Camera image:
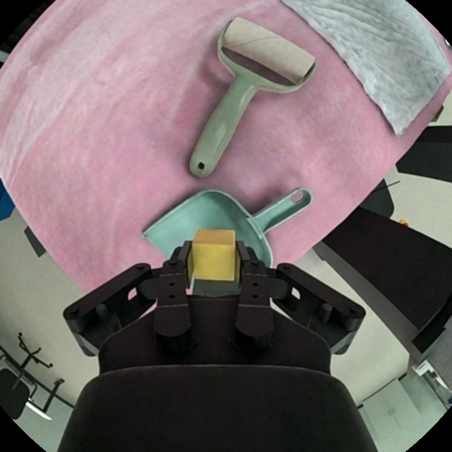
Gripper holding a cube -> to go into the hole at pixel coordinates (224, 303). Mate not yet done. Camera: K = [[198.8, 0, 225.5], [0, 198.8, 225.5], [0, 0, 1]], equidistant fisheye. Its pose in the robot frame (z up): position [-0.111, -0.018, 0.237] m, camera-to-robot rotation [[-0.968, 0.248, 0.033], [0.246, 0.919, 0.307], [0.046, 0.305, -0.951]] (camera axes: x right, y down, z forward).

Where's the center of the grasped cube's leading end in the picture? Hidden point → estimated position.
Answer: (215,270)

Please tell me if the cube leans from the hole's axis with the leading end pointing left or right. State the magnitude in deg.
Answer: 0 degrees

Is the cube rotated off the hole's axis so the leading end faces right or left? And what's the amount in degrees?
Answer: 0 degrees

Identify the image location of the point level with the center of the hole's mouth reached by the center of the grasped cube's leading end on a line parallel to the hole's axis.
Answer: (215,288)

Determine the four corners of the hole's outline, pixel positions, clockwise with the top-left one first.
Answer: (203,290), (242,290), (248,317), (202,318)

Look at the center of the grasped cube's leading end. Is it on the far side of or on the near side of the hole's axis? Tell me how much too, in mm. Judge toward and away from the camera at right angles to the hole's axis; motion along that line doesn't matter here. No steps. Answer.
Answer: far side, 20.9 mm

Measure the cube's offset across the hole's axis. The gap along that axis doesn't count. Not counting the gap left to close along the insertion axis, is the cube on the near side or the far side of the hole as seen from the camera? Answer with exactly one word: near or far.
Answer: far

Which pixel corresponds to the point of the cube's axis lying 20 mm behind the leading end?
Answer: (215,248)

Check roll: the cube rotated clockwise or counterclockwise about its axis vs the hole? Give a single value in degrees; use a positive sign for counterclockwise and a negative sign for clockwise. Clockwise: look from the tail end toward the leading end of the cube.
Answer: -5

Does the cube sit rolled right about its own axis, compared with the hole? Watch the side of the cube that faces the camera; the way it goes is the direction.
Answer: no

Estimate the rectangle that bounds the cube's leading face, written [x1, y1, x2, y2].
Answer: [193, 260, 234, 281]

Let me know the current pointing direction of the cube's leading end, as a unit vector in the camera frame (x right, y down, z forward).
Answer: [-0.02, 0.95, 0.30]

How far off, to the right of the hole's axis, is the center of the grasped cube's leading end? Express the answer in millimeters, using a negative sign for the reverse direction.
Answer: -7.7

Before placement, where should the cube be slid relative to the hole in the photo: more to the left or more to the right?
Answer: It should be slid more to the right.

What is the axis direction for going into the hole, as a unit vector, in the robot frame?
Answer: [0.27, 0.96, 0.00]

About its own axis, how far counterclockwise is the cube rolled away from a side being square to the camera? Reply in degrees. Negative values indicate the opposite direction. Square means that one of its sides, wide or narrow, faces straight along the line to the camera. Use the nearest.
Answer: -4

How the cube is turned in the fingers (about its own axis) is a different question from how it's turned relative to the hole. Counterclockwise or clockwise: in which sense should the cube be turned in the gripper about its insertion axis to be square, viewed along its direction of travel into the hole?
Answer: Counterclockwise

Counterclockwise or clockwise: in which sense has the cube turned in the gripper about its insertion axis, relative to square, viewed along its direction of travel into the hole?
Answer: Clockwise

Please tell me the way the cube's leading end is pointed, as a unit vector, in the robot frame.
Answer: [0.26, 0.96, 0.00]

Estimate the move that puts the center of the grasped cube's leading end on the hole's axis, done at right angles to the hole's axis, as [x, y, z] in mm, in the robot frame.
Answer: [-6.9, 1.9, 21.1]

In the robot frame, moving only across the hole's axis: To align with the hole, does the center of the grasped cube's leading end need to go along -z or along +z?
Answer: +z
